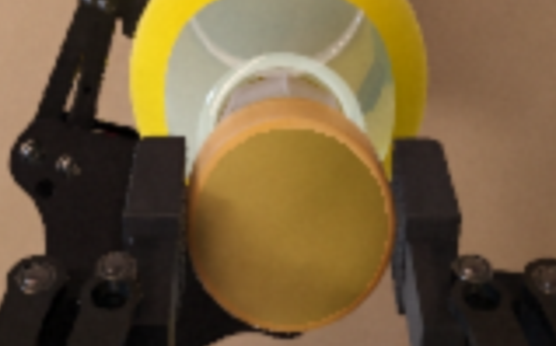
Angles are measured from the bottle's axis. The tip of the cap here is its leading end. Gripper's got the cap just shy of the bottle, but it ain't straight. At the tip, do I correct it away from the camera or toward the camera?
Toward
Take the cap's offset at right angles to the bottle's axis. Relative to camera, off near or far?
Near
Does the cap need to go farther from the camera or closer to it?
Farther from the camera, by 2.7 mm.
